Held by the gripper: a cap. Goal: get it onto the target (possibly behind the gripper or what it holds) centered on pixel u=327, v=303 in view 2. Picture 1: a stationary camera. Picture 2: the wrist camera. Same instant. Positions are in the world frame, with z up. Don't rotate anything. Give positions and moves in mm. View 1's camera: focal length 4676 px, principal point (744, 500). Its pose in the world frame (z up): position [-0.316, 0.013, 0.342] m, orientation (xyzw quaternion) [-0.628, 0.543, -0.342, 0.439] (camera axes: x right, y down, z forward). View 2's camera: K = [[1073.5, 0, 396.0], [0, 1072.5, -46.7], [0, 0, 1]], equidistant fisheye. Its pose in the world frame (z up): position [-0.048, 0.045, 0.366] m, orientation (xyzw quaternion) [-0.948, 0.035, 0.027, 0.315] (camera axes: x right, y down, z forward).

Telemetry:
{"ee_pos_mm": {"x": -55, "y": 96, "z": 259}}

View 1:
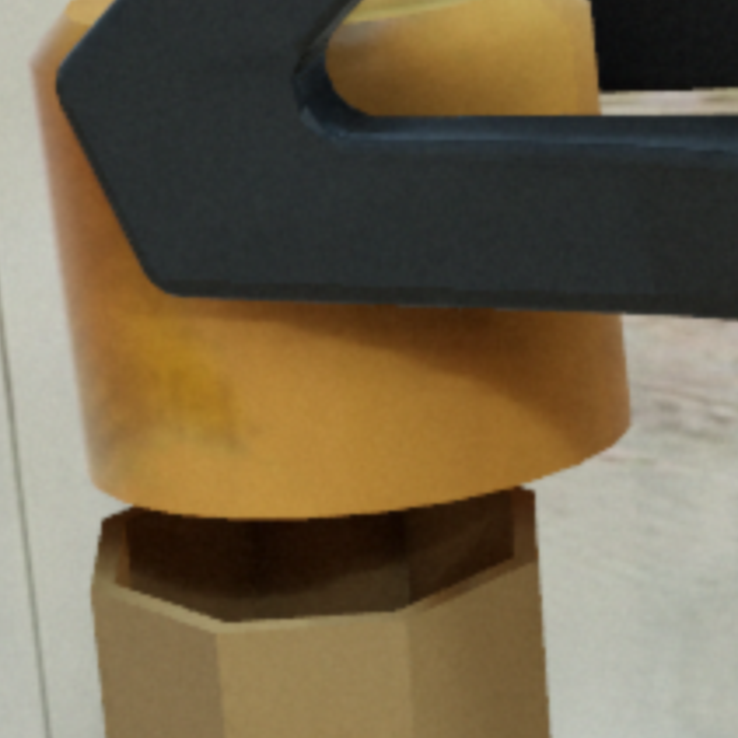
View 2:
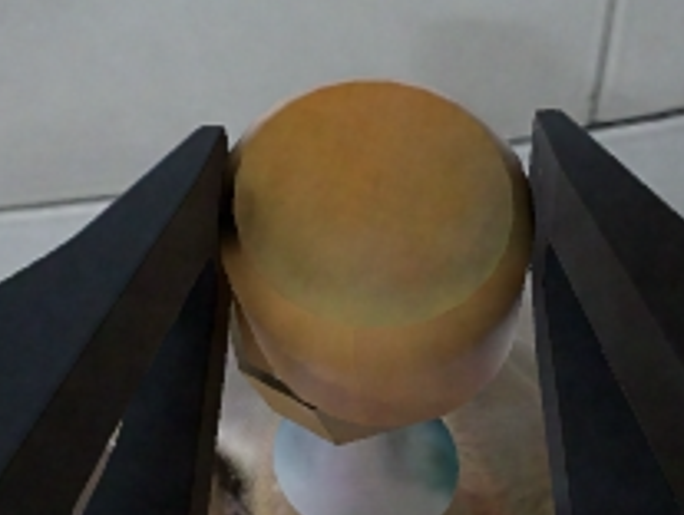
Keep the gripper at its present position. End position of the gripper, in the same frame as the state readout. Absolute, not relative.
{"x": -55, "y": 96, "z": 259}
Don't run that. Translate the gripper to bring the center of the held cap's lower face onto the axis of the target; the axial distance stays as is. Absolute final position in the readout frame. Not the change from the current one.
{"x": -63, "y": 97, "z": 259}
